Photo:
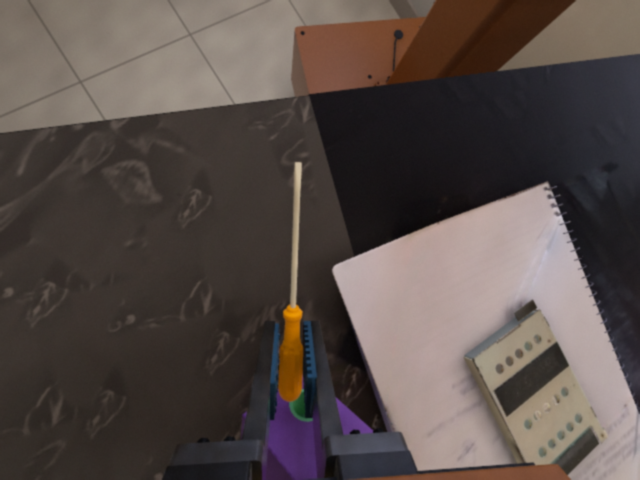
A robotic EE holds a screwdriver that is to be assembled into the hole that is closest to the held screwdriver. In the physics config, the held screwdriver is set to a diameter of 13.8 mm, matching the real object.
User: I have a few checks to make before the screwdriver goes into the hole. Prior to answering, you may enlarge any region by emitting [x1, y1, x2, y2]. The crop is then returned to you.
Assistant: [240, 300, 400, 460]
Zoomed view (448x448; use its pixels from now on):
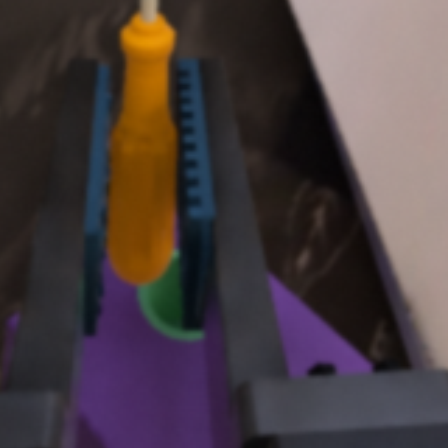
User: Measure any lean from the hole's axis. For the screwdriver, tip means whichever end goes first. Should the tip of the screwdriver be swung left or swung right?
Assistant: It should be swung left.
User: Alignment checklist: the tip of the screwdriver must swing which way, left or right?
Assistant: left
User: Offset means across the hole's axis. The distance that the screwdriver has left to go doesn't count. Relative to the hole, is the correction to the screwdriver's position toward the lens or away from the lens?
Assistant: Away from the lens
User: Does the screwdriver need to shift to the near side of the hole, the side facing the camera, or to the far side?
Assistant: far
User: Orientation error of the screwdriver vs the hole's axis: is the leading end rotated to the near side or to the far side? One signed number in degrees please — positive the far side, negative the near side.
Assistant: -6
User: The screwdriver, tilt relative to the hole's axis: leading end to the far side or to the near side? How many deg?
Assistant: near side, 6°
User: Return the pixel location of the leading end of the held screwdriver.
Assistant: (140, 269)
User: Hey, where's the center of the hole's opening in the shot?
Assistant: (186, 292)
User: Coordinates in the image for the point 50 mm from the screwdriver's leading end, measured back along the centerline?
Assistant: (146, 60)
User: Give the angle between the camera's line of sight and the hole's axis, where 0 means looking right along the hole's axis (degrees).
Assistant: 38°
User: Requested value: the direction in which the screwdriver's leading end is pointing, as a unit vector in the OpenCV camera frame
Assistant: [-0.06, 0.96, 0.27]
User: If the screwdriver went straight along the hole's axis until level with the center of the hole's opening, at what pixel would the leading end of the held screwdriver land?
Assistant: (134, 306)
